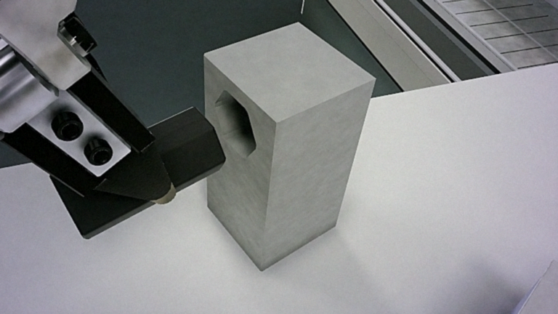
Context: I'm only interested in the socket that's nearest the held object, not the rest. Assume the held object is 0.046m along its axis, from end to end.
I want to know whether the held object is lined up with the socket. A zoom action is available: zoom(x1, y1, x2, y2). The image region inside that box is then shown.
zoom(0, 0, 310, 310)
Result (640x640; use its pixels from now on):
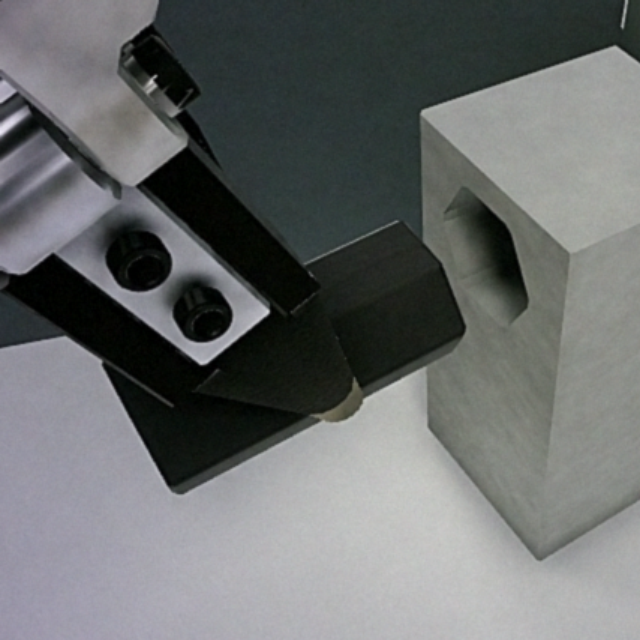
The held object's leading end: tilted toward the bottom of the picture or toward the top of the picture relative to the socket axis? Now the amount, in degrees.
3.0° up
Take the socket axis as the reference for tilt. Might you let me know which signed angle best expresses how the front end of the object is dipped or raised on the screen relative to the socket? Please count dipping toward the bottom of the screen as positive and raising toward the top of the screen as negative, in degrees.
-3.0°
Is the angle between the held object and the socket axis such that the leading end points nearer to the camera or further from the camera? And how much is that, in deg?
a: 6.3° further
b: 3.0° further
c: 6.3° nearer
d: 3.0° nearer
c
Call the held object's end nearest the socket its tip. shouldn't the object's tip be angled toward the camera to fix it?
no
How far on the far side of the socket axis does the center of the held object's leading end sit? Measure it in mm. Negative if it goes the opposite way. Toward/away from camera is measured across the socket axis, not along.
-0.1
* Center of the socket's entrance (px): (484, 258)
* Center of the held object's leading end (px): (430, 285)
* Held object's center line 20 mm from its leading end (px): (311, 344)
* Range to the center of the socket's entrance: 16.3 cm
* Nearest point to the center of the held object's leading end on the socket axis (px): (429, 282)
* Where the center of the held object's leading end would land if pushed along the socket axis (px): (485, 261)
